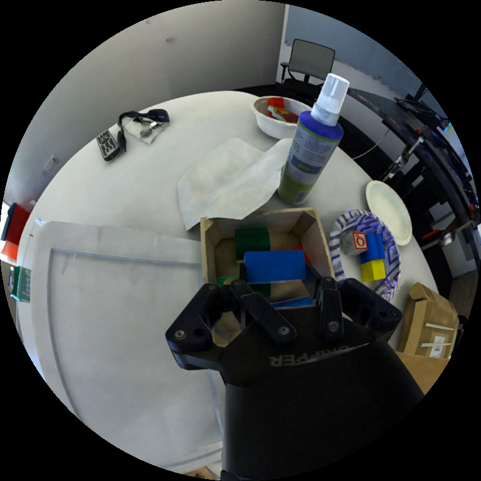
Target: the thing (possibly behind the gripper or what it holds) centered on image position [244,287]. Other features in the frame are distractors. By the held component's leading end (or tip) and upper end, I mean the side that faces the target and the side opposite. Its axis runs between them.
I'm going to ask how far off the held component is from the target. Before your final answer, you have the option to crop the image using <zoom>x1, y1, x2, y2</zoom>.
<zoom>210, 200, 370, 360</zoom>
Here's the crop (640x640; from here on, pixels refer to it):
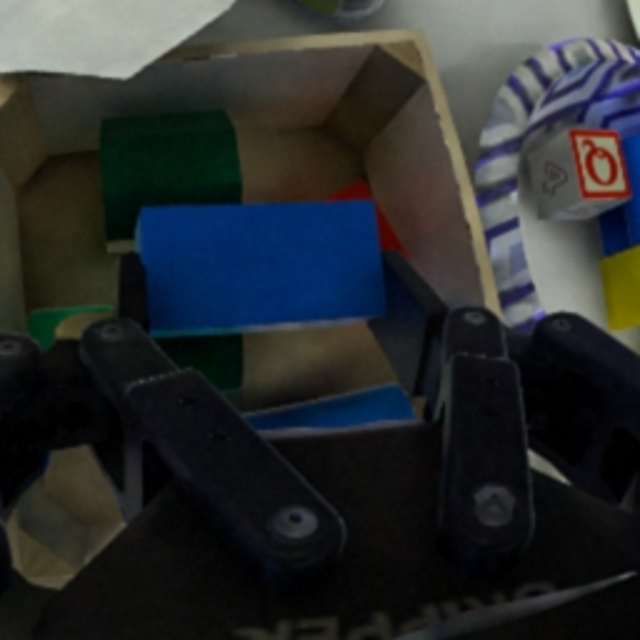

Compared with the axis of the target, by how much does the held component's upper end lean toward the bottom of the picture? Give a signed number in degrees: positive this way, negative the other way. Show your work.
Leading end at (242, 280)
20 mm back along its center line: (259, 269)
If it were straight, that would be at (257, 267)
The difference has a component of 1.8 px toward the bottom of the picture
At about 3.98 px/mm, that's 1.8 / 3.98 = 0.5 mm
Its upper end leans asin(0.5 / 20) = 1° that way, so its leading end points toward the top of the picture
So: 1

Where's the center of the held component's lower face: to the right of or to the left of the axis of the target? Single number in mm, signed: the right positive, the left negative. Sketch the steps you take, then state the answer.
Leading end at (242, 280), target at (136, 349)
Gap along the axis ≈ 2.1 mm
Pushed straight on, it lands at (241, 282)
Its miss has a component of 106.1 px to the right
Scale that way ≈ 3.63 px/mm
Offset = 106.1 / 3.63 = 29.2 mm
So: 29.2

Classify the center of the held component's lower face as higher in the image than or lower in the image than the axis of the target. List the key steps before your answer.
Leading end at (242, 280), target at (136, 349)
Gap along the axis ≈ 2.1 mm
Pushed straight on, it lands at (241, 282)
Its miss has a component of 65.6 px toward the top of the picture
Scale that way ≈ 3.61 px/mm
Offset = 65.6 / 3.61 = 18.2 mm
So: higher

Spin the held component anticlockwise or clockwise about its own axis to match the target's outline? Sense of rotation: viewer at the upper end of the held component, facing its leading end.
anticlockwise

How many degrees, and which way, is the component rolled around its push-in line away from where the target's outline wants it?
3° clockwise.

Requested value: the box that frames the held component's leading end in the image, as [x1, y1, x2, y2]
[134, 225, 346, 338]

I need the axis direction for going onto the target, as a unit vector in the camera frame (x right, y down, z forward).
[-0.01, 0.34, 0.94]

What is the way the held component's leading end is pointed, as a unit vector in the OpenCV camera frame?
[-0.03, 0.32, 0.95]
